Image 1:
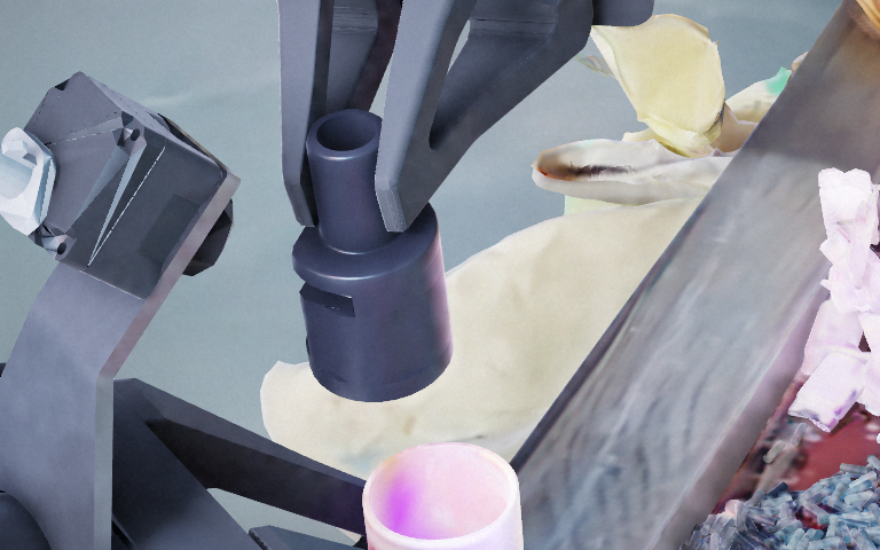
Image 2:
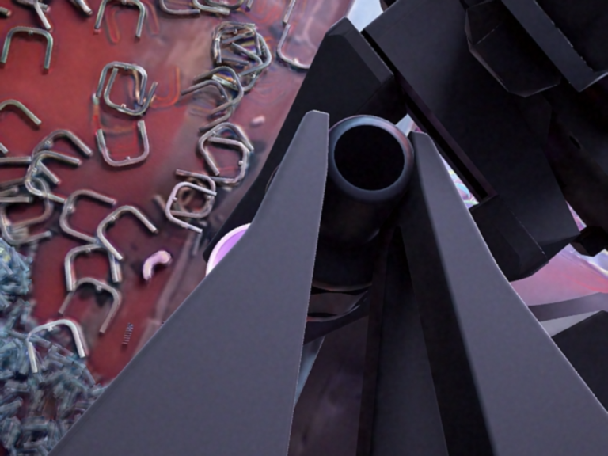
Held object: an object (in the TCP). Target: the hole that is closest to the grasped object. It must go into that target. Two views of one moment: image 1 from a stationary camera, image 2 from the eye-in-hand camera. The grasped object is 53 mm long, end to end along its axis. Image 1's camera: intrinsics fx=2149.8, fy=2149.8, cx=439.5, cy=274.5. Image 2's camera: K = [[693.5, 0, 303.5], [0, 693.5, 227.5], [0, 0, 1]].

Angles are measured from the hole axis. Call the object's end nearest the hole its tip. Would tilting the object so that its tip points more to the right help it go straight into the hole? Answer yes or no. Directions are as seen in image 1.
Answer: no
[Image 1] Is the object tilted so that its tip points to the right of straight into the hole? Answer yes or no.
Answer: yes
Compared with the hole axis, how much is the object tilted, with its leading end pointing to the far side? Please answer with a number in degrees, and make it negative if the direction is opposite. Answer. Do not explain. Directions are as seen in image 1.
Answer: 6
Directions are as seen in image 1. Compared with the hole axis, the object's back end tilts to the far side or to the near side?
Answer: Near side
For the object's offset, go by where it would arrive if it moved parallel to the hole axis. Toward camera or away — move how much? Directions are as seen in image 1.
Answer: 1.9 mm toward the camera.
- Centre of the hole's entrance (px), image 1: (440, 491)
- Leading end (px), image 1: (381, 354)
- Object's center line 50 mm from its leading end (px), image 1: (348, 144)
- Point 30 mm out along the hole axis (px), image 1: (427, 370)
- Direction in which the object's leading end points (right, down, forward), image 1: [0.10, 0.75, 0.66]
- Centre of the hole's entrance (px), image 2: (264, 278)
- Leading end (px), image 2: (314, 259)
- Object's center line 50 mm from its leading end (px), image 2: (365, 164)
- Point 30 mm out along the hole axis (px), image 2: (274, 258)
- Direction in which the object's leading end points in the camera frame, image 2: [-0.14, 0.33, 0.94]
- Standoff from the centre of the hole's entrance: 33.5 mm
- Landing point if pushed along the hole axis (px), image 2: (296, 282)
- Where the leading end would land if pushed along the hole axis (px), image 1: (398, 489)
